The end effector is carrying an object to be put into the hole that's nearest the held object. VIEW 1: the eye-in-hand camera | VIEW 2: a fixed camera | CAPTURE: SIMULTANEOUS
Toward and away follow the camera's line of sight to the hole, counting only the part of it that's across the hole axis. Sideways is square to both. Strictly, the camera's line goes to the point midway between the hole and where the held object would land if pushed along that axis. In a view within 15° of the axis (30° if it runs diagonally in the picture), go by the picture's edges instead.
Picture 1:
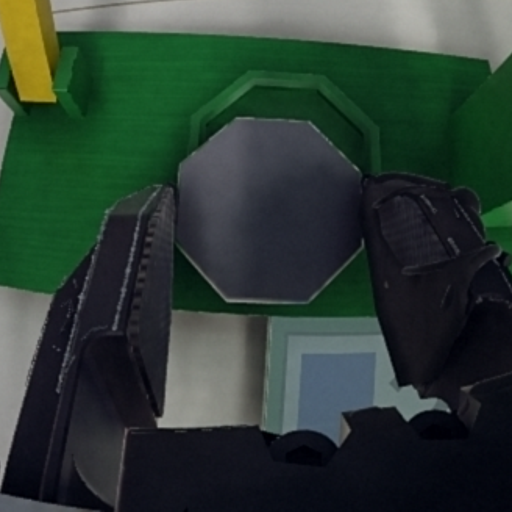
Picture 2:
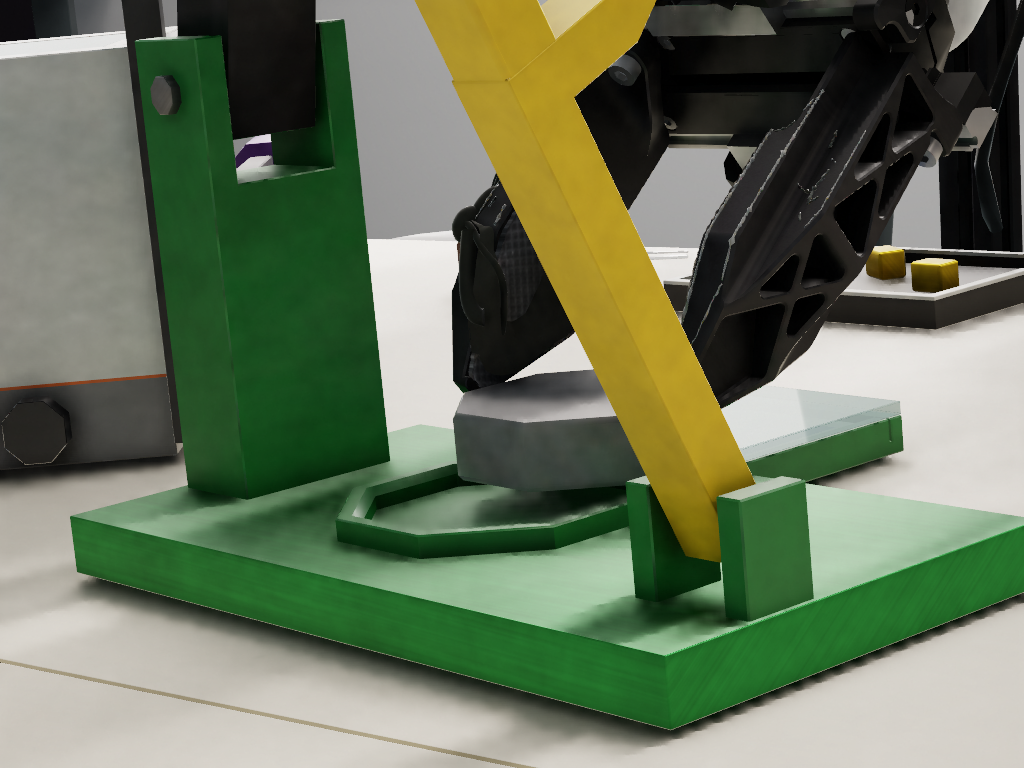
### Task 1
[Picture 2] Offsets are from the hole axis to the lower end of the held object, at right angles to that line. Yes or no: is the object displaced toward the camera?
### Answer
No
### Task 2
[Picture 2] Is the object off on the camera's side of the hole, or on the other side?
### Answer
the other side
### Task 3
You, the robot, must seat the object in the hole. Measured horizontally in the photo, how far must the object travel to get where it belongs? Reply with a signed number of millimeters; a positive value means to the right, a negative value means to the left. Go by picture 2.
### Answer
-15.9 mm
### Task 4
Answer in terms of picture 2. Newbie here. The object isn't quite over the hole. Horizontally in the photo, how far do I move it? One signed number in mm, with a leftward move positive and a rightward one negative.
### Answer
+15.9 mm
